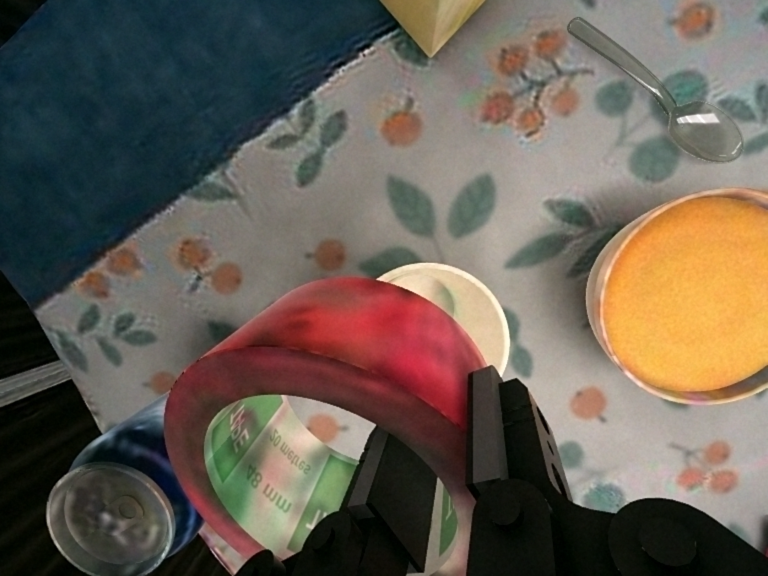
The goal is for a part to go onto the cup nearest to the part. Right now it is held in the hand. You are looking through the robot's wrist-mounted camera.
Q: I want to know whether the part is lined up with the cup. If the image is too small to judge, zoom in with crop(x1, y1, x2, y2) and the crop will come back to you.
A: crop(220, 176, 620, 576)
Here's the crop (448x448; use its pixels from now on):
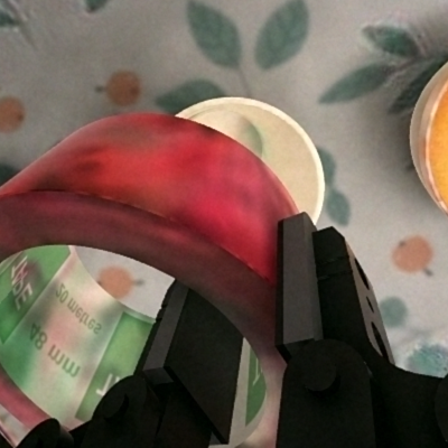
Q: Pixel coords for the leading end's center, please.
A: (162, 246)
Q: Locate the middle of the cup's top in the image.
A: (230, 190)
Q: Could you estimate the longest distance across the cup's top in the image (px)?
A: 187 px
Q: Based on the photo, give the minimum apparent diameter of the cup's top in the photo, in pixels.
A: 178 px
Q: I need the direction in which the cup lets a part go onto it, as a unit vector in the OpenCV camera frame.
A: [0.05, -0.14, 0.99]
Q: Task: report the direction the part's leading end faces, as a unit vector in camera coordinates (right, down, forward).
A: [0.25, -0.36, 0.90]
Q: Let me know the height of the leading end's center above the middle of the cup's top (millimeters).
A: 20 mm
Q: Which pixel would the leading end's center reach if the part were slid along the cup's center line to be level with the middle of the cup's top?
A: (167, 224)
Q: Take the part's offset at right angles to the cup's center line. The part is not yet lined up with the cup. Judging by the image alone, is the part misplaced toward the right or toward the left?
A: Toward the left
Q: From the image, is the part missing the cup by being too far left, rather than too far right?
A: Yes
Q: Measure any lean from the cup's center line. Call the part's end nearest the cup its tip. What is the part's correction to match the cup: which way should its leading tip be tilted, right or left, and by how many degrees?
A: Left, 11 degrees
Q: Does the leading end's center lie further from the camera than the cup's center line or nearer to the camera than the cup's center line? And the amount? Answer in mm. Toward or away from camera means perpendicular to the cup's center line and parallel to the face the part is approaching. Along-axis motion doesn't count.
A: further, 16 mm
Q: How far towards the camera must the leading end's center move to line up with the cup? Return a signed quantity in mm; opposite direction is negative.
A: 16
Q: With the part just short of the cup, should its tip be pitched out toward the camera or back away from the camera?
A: Back away from the camera
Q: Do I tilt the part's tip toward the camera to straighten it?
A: No.
